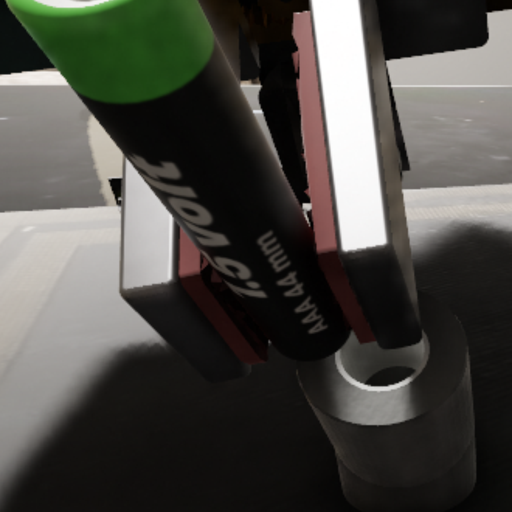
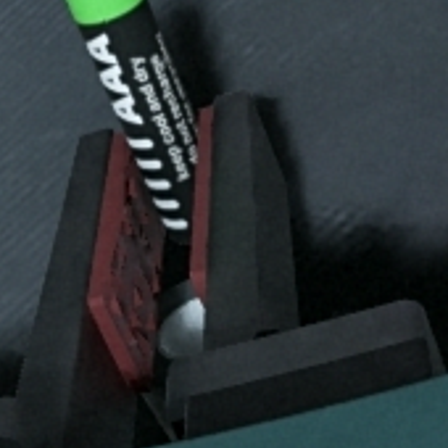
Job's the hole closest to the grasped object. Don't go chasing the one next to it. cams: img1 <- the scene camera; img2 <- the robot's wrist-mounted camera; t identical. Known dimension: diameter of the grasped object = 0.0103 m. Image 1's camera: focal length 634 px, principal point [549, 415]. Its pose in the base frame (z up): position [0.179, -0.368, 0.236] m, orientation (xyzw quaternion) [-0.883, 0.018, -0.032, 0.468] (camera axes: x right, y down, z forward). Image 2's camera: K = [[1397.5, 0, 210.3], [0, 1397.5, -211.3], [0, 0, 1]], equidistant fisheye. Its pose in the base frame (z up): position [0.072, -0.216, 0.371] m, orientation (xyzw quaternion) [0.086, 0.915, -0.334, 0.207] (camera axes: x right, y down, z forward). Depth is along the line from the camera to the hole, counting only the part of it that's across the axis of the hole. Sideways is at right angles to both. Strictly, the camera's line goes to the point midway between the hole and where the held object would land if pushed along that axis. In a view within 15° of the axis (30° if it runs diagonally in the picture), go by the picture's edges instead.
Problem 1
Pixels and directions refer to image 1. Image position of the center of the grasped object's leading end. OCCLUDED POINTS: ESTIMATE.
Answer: [313, 327]
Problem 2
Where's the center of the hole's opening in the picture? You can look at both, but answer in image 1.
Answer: [382, 351]
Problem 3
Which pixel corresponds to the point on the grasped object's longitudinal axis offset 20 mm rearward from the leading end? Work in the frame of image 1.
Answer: [245, 219]
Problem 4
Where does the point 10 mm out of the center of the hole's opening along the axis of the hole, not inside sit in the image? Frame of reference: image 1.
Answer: [370, 310]
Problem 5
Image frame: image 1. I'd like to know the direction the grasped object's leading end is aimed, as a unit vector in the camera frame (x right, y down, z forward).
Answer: [-0.02, 0.39, 0.92]
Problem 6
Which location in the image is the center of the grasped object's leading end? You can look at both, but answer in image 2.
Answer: [202, 225]
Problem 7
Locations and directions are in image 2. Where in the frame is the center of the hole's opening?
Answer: [198, 327]
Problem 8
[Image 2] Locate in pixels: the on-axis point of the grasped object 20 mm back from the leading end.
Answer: [154, 112]
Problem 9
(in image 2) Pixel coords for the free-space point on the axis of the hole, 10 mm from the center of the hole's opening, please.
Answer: [171, 280]
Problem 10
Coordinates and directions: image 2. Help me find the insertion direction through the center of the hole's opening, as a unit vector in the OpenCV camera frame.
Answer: [0.39, 0.87, 0.30]
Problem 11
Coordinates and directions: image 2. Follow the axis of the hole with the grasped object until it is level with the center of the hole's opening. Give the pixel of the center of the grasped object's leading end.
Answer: [239, 293]
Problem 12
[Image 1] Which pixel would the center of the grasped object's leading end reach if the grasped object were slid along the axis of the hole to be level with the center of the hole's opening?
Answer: [339, 385]
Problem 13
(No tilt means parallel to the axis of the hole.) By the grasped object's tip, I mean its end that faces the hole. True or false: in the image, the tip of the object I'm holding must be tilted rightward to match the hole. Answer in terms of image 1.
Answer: False
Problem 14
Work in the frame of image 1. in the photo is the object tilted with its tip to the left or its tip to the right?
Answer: right
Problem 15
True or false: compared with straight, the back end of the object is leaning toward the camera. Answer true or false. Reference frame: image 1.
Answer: true
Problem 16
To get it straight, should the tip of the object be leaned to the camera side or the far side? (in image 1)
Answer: Lean it 3.6° to the camera side.
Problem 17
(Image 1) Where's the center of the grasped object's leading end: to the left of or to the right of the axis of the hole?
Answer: left
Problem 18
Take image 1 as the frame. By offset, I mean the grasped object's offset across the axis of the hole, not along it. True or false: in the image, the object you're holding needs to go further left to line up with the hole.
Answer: False
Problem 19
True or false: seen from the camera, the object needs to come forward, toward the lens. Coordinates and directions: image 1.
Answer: False
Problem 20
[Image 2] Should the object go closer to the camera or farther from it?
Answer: Closer
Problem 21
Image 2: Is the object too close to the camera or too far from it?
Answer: Too far
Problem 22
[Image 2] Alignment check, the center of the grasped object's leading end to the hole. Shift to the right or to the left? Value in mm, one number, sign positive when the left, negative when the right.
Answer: 7.9
